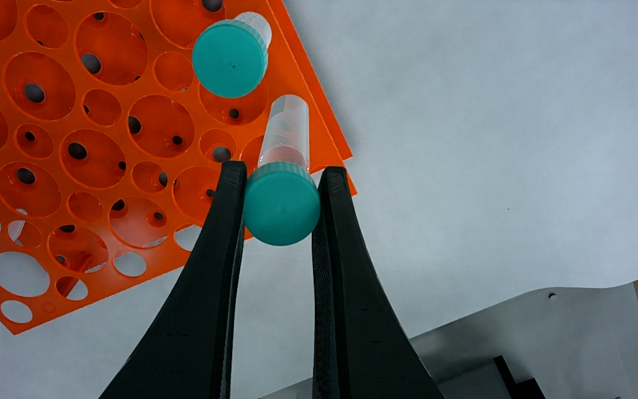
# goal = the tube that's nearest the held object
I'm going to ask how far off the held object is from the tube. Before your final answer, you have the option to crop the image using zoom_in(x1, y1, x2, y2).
zoom_in(220, 100, 360, 240)
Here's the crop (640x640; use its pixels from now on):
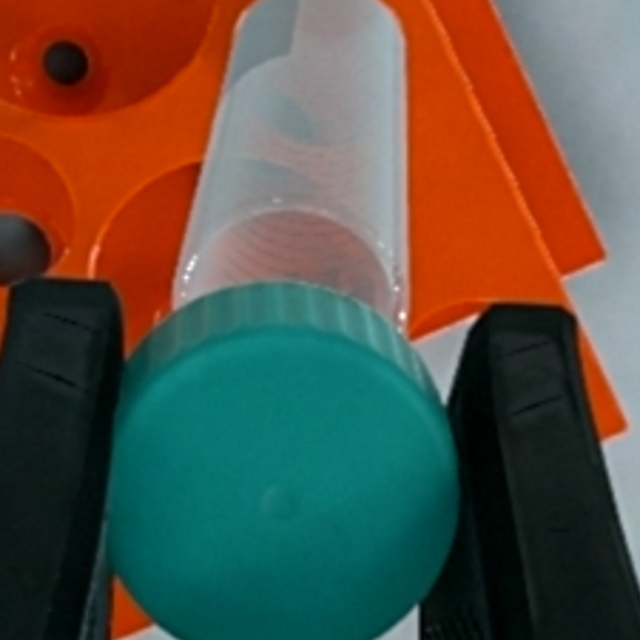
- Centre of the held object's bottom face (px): (274, 448)
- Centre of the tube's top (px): (290, 307)
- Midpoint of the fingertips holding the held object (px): (289, 351)
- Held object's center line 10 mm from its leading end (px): (279, 501)
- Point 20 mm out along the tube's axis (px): (274, 433)
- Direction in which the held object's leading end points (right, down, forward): [-0.11, -0.31, 0.94]
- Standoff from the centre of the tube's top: 21.4 mm
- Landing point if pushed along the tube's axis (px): (292, 312)

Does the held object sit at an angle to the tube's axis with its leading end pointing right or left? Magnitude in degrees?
Left, 4 degrees

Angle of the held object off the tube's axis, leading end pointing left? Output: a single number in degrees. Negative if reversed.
4

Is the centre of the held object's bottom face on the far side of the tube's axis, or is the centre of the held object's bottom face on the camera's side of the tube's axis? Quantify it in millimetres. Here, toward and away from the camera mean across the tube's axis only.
Far side, 0.3 mm

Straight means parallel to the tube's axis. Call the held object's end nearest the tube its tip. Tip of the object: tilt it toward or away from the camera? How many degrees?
Toward, 9°

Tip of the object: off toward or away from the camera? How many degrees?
Away, 9°
